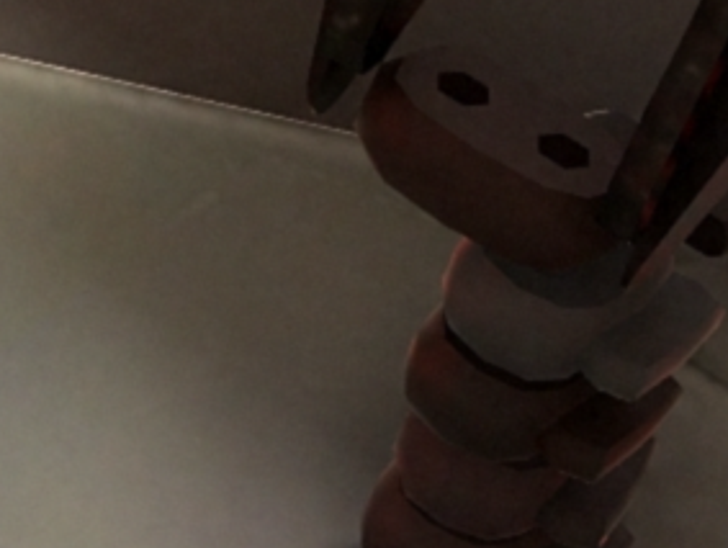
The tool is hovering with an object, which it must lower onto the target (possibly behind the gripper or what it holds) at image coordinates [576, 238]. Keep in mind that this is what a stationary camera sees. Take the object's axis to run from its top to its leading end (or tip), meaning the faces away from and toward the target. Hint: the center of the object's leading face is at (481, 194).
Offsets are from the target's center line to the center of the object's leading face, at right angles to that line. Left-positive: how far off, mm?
8 mm
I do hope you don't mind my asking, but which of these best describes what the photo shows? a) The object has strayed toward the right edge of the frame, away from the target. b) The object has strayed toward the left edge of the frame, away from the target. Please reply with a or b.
b
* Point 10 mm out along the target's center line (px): (625, 136)
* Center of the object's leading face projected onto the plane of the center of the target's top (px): (478, 201)
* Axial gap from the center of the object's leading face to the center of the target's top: 1 mm
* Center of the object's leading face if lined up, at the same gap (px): (579, 231)
